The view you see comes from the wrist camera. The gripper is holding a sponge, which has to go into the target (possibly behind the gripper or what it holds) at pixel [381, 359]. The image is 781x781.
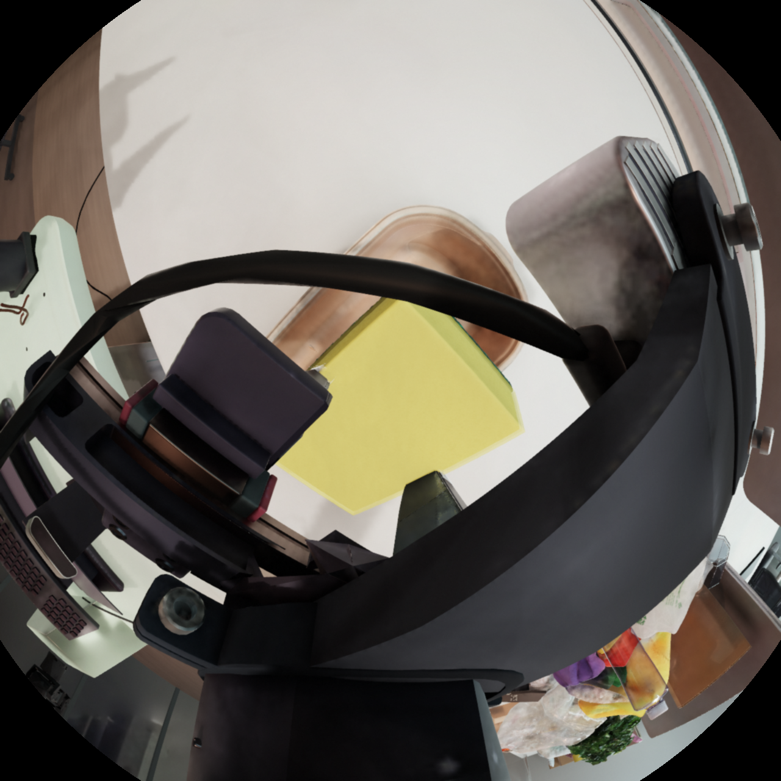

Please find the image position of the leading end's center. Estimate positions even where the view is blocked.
x=381, y=393

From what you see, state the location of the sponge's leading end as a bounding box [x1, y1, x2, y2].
[272, 268, 513, 471]

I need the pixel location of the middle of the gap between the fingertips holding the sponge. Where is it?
x=369, y=423

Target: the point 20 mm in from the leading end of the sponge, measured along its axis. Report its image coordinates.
x=374, y=420

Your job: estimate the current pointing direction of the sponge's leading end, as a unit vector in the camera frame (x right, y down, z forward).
[0.14, -0.59, 0.79]

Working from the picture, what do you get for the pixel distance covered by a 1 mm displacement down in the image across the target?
1.7

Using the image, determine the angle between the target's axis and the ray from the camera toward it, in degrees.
12 degrees

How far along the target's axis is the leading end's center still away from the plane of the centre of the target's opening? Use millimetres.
Unclear when looking along the axis: probably 24 to 43 mm. A side view would settle it.

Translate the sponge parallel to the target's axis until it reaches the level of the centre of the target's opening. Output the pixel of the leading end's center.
x=380, y=377

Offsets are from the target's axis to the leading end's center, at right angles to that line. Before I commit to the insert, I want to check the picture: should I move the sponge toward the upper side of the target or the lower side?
Move it toward the upper side in the picture.

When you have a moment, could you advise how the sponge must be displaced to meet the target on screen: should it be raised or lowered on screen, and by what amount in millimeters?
Raised, 10.6 mm

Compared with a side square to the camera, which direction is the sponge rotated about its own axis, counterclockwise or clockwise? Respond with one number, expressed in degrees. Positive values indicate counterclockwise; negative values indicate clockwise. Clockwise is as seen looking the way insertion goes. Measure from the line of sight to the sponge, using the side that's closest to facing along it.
-32

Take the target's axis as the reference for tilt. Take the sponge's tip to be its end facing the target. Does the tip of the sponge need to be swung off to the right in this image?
No.

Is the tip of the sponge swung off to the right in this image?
Yes.

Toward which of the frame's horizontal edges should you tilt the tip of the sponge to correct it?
Toward the bottom edge
